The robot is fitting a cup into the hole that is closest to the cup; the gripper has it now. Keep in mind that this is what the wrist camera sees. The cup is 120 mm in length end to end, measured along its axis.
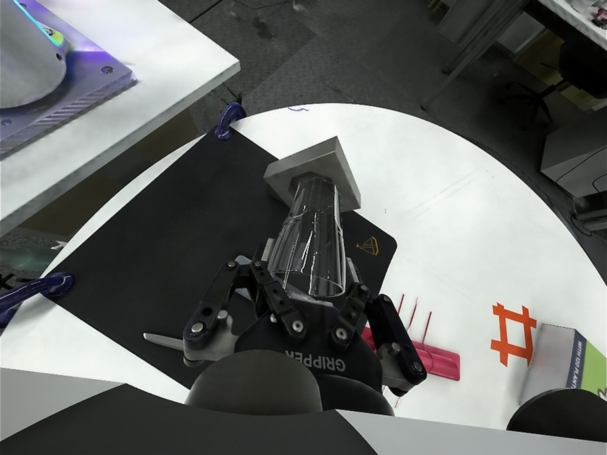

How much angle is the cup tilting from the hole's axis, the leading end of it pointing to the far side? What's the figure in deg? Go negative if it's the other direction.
0
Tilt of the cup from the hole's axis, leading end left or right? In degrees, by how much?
0 degrees
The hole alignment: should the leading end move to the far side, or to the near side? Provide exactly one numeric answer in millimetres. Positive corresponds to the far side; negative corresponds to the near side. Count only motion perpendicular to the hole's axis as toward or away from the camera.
-2.7
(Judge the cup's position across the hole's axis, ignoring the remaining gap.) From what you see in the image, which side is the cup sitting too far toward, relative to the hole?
The right
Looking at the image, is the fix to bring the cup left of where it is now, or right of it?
The fix is to bring it left.
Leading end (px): (317, 194)
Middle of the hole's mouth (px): (312, 191)
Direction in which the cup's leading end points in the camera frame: [0.17, -0.83, 0.53]
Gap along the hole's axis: 0.6 mm
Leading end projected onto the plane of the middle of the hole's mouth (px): (317, 194)
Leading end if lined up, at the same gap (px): (312, 192)
